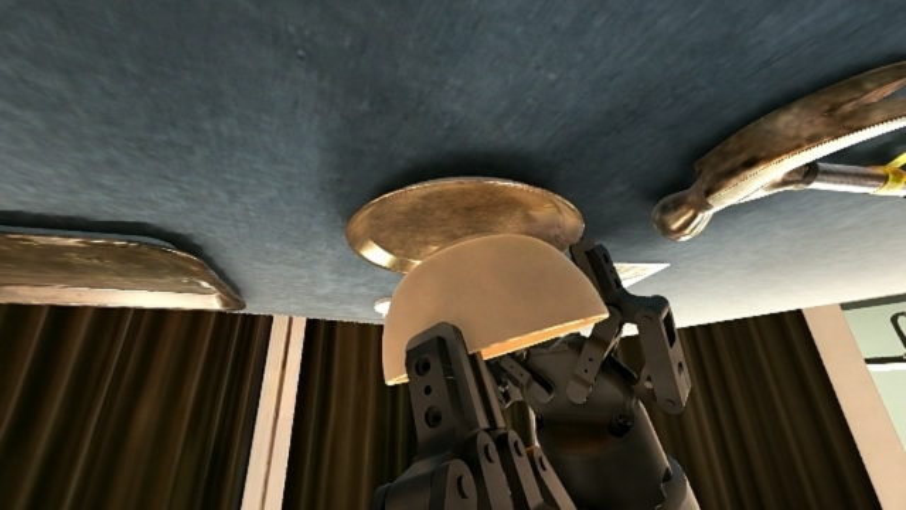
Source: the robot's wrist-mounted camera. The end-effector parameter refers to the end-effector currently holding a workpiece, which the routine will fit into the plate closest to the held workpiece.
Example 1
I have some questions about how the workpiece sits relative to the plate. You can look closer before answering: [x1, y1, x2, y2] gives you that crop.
[250, 0, 680, 430]
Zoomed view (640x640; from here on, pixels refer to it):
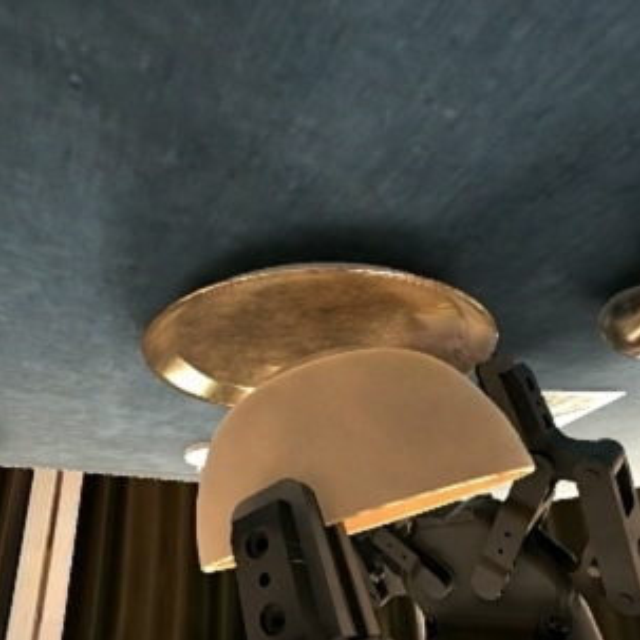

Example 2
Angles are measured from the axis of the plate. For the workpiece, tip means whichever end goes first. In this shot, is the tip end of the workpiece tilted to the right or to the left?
It's tilted to the left.

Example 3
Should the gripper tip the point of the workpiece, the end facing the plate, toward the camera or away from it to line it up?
Away from it

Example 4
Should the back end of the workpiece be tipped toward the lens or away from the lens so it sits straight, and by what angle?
Toward the lens, 2°

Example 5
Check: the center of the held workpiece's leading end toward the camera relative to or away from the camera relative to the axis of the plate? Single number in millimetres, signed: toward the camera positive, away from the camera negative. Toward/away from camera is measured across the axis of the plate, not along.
9

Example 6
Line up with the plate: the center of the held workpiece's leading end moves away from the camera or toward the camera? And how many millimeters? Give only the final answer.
Away, 9 mm

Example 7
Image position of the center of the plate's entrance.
(319, 363)

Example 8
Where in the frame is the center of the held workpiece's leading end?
(321, 375)

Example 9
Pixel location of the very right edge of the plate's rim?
(483, 356)

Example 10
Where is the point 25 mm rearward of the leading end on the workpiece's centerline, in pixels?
(340, 436)

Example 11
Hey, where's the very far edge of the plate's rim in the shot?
(321, 412)

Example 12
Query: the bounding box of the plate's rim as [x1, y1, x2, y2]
[152, 274, 487, 412]

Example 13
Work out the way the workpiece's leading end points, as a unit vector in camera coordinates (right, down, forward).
[-0.28, -0.90, 0.33]

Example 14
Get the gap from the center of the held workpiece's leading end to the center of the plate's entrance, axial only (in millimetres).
9 mm

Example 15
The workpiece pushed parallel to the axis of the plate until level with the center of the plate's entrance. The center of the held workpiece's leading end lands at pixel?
(320, 353)
